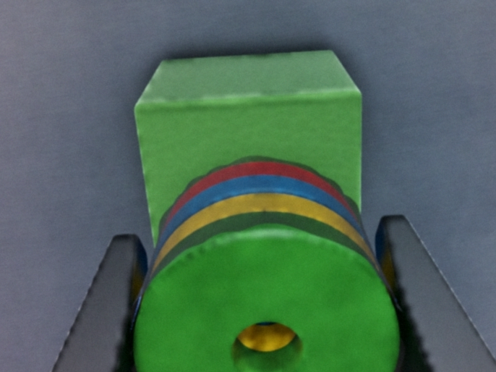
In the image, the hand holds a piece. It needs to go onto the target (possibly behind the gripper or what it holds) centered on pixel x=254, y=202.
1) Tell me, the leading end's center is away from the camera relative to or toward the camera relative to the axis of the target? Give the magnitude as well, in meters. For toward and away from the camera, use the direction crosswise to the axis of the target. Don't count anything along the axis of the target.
toward, 0.010 m
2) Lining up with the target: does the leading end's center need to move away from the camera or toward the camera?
away
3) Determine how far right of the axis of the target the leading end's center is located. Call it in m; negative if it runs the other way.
0.001
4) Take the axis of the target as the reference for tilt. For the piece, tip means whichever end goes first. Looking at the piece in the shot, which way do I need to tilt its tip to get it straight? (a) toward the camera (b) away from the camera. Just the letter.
a
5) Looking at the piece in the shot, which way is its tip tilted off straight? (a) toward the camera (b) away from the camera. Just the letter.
b
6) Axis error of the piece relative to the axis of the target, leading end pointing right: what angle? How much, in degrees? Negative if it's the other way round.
0
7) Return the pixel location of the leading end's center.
[261, 256]
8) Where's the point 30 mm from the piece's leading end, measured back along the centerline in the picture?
[265, 342]
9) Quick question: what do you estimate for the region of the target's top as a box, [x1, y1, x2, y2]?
[129, 91, 362, 299]
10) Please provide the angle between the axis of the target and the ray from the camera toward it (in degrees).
24 degrees
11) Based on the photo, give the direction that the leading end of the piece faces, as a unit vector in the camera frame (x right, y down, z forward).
[-0.03, -0.39, 0.92]
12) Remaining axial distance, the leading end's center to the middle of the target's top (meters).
0.049 m
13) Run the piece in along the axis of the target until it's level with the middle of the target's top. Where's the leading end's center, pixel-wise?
[257, 169]
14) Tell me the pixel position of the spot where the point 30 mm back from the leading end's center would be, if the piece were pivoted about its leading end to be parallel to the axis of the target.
[265, 347]
